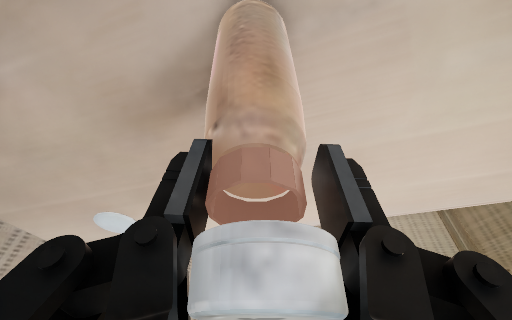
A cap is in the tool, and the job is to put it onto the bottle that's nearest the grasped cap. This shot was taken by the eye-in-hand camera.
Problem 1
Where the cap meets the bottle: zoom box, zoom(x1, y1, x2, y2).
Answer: zoom(150, 70, 400, 320)
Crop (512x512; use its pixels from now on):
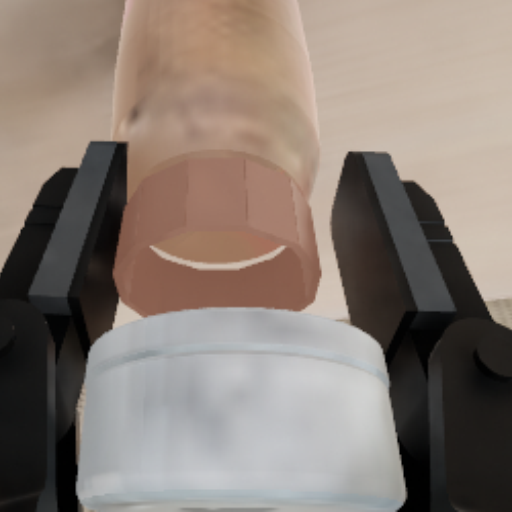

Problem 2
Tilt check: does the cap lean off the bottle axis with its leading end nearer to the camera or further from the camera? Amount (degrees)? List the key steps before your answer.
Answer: If it were straight, the cap would be seen about 67° from end-on
It's seen about 73° from end-on
Its rear end leans 73 - 67 = 6° further from the camera, so its leading end points nearer to the camera
=> Nearer, 6°

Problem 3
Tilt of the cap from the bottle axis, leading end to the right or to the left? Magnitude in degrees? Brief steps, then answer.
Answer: Leading end at (234, 364)
10 mm back along its center line: (235, 443)
If it were straight, that would be at (235, 441)
The difference has a component of 0.4 px to the right
At about 7.75 px/mm, that's 0.4 / 7.75 = 0.1 mm
Its rear end leans asin(0.1 / 10) = 1° that way, so its leading end points to the left
=> Left, 1°

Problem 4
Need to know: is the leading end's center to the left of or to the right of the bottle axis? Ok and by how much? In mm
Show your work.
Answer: Leading end at (234, 364), bottle at (217, 289)
Gap along the axis ≈ 14.6 mm
Pushed straight on, it lands at (234, 276)
Its miss has a component of 16.6 px to the right
Scale that way ≈ 6.01 px/mm
Offset = 16.6 / 6.01 = 2.8 mm
=> Right, 2.8 mm

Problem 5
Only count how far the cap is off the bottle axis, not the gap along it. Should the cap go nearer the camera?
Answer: No

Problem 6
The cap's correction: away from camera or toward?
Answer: Away from the camera.

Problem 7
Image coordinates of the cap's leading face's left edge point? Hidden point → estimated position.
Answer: (92, 363)

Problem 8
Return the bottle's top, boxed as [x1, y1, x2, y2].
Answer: [112, 226, 320, 335]

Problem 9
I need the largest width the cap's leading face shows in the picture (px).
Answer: 295 px

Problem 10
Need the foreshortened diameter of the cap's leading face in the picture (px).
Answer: 95 px

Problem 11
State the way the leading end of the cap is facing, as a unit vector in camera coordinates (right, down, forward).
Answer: [0.01, -0.79, 0.61]
